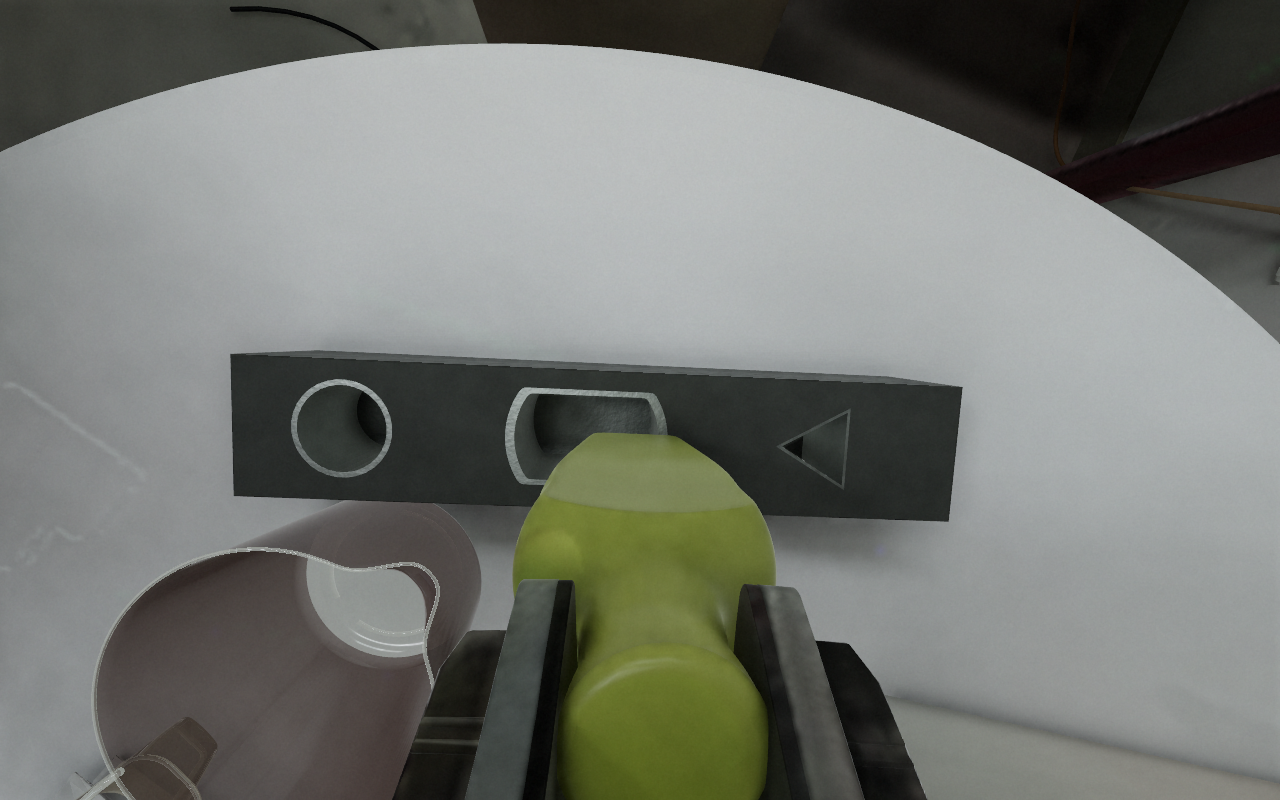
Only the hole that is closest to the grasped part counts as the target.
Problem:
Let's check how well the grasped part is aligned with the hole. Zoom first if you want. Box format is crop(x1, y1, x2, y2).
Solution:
crop(350, 210, 940, 800)
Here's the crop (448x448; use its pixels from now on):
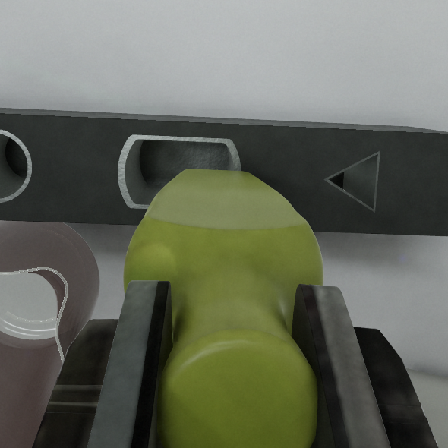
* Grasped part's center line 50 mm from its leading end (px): (220, 238)
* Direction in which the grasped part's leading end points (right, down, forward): [-0.04, -0.11, 0.99]
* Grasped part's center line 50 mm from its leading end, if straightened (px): (219, 238)
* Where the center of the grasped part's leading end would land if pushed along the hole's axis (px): (215, 196)
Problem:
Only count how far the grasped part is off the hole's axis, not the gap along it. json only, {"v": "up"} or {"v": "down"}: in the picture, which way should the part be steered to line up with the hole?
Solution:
{"v": "up"}
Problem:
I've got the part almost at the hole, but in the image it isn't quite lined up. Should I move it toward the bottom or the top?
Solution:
top
